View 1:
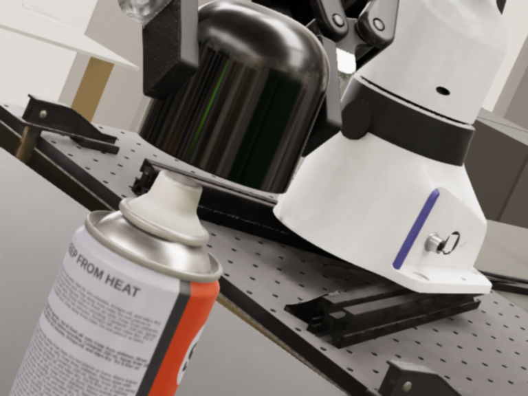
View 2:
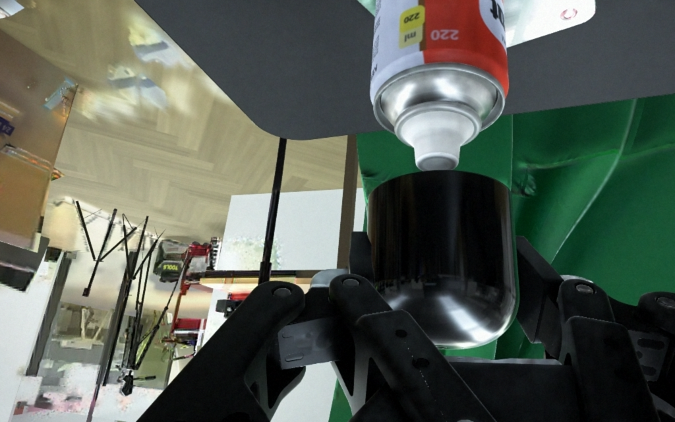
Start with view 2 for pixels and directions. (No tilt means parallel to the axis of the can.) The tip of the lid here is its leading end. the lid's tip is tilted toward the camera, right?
no

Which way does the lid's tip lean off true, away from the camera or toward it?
Away

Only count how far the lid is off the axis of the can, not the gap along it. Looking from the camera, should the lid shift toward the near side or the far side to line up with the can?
Near side

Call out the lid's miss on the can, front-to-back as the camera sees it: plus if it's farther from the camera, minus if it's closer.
+10.3 mm

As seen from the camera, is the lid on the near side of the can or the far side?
far
